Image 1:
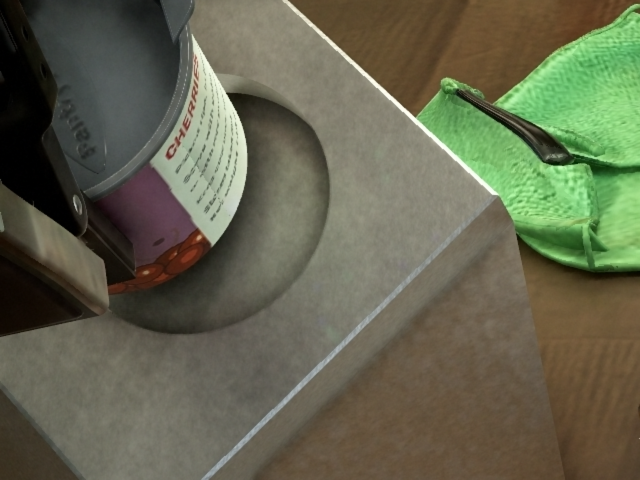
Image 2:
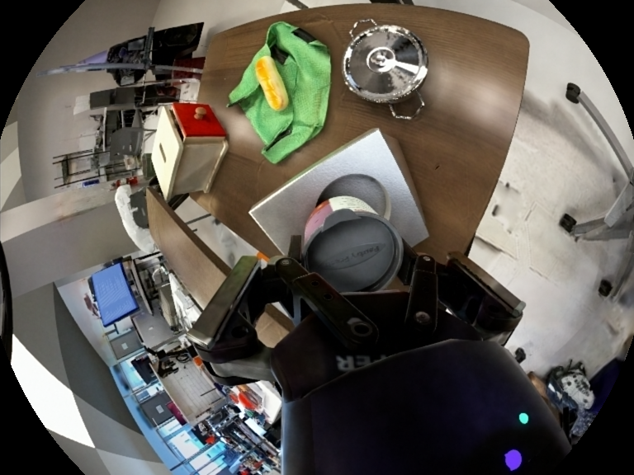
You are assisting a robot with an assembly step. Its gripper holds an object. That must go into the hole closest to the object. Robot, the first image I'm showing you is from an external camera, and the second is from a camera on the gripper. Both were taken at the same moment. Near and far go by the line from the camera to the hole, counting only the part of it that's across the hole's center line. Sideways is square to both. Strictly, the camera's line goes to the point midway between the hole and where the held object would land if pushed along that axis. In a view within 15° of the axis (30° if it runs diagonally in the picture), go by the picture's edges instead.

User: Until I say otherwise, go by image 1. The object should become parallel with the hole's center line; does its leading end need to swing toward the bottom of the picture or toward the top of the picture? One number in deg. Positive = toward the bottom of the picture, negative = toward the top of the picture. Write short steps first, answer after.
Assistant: Leading end at (123, 173)
30 mm back along its center line: (76, 121)
If it were straight, that would be at (75, 124)
The difference has a component of 3.1 px toward the top of the picture
At about 4.16 px/mm, that's 3.1 / 4.16 = 0.7 mm
Its tail end leans asin(0.7 / 30) = 1° that way, so its leading end points toward the bottom of the picture
Final answer: -1

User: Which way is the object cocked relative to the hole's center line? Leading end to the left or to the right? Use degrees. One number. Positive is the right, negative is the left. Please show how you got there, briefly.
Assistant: Leading end at (123, 173)
30 mm back along its center line: (76, 121)
If it were straight, that would be at (75, 124)
The difference has a component of 1.0 px to the right
At about 4.24 px/mm, that's 1.0 / 4.24 = 0.2 mm
Its tail end leans asin(0.2 / 30) = 0° that way
Final answer: 0

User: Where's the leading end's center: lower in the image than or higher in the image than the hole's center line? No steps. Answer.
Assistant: Higher

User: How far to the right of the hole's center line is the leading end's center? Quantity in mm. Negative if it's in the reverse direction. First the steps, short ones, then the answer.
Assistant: Leading end at (123, 173), hole at (194, 201)
Gap along the axis ≈ 2.9 mm
Pushed straight in, it lands at (128, 177)
Its miss has a component of 67.3 px to the left
Scale that way ≈ 4.05 px/mm
Offset = 67.3 / 4.05 = 16.6 mm
Final answer: -16.6
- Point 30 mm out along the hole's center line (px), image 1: (149, 154)
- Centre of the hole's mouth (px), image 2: (354, 212)
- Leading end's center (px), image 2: (341, 231)
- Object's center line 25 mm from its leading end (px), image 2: (347, 244)
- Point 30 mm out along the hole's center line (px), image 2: (363, 226)
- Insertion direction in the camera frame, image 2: [-0.08, -0.42, 0.90]
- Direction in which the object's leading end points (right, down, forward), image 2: [-0.05, -0.41, 0.91]
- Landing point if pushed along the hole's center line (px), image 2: (341, 230)

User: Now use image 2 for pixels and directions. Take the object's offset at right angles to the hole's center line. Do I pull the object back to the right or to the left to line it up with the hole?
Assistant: right

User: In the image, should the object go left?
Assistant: No
